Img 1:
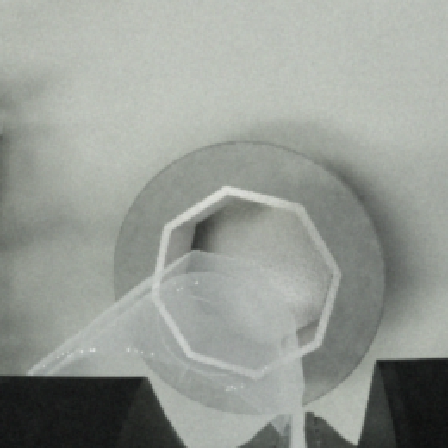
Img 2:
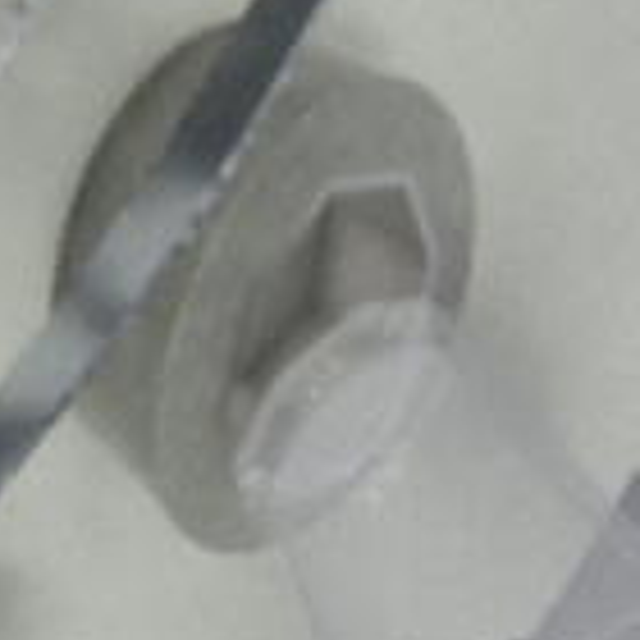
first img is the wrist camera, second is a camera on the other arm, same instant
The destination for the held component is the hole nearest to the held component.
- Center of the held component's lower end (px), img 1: [213, 325]
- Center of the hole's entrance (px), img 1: [241, 285]
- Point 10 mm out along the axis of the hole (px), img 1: [236, 290]
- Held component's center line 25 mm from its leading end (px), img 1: [200, 357]
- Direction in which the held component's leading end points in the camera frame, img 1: [0.10, -0.44, 0.89]
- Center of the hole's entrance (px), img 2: [336, 335]
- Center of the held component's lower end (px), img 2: [338, 409]
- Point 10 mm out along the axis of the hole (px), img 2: [363, 356]
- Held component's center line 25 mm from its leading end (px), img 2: [394, 493]
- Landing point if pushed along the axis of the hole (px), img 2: [293, 371]
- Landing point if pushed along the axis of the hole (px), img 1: [223, 315]
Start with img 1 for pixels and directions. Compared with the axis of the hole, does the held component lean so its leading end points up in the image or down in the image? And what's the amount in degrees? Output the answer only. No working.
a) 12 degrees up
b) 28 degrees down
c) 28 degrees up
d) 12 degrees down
a
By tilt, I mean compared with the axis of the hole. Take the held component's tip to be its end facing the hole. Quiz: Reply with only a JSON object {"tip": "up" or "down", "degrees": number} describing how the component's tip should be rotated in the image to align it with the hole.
{"tip": "down", "degrees": 12}
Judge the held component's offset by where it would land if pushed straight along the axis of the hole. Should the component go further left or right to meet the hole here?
right
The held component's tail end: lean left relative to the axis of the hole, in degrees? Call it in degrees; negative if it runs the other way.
-4
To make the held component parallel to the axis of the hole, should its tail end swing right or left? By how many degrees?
4 degrees left
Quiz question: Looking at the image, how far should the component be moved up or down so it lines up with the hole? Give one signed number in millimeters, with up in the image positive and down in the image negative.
+14 mm
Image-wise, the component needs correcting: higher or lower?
Higher
